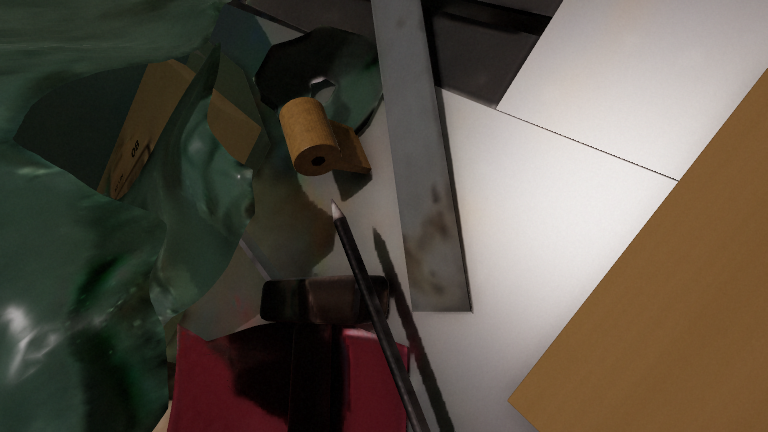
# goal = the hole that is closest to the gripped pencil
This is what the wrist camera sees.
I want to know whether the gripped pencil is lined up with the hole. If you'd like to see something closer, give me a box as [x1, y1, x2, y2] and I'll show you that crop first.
[250, 130, 380, 260]
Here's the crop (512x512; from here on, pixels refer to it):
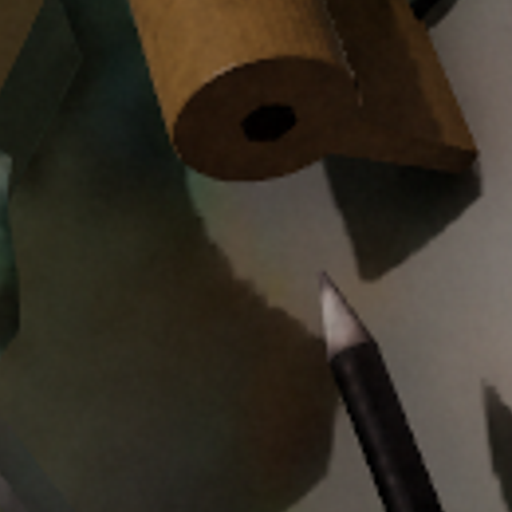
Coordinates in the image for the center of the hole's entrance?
(268, 122)
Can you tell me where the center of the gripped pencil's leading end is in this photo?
(320, 271)
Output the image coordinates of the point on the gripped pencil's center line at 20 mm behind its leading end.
(373, 407)
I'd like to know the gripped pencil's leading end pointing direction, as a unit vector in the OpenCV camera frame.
[-0.38, -0.87, 0.31]
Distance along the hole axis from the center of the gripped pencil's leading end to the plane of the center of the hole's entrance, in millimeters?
26.4 mm
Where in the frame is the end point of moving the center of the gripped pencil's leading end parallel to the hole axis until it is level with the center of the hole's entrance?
(267, 115)
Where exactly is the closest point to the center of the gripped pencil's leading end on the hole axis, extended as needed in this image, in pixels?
(321, 277)
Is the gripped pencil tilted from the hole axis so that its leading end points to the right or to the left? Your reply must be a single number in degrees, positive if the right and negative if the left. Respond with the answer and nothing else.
-2
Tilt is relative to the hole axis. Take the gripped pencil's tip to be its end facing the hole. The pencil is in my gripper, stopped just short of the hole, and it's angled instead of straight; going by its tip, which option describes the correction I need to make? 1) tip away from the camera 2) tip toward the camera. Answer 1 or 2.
1
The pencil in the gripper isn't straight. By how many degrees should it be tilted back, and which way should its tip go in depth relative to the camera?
7°, tip away from the camera
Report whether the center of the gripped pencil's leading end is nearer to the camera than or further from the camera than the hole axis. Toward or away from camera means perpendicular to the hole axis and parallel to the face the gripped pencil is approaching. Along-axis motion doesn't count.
Nearer
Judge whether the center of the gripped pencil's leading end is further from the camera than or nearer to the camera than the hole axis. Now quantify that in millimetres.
Nearer, 1.5 mm
